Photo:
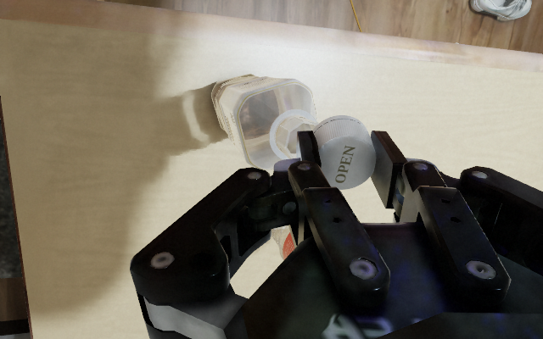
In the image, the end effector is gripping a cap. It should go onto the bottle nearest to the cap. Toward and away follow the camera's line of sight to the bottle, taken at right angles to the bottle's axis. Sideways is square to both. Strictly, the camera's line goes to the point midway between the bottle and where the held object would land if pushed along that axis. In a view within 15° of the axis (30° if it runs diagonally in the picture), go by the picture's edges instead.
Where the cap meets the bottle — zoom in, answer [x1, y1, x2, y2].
[260, 60, 390, 190]
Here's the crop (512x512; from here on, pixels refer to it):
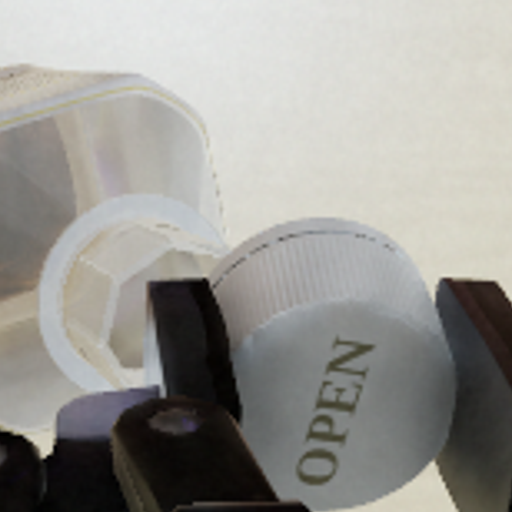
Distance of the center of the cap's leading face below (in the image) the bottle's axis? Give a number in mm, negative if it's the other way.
-7.8
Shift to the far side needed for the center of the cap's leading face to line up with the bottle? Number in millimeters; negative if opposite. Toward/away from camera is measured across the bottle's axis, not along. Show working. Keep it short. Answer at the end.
Leading end at (308, 327), bottle at (183, 326)
Gap along the axis ≈ 21.0 mm
Pushed straight on, it lands at (245, 297)
Its miss has a component of 40.9 px to the far side
Scale that way ≈ 6.27 px/mm
Offset = 40.9 / 6.27 = 6.5 mm
=> -6.5
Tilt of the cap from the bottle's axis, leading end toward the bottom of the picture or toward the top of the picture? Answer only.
up
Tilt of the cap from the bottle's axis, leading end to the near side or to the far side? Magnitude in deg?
far side, 7°
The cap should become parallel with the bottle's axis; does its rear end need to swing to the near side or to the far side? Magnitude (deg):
far side, 7°
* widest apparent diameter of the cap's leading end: 243 px
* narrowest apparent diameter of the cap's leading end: 206 px
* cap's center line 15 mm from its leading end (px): (326, 386)
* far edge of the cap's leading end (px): (401, 383)
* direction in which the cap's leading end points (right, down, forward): [0.02, -0.53, 0.84]
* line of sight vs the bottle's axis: 24°
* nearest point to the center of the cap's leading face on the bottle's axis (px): (240, 360)
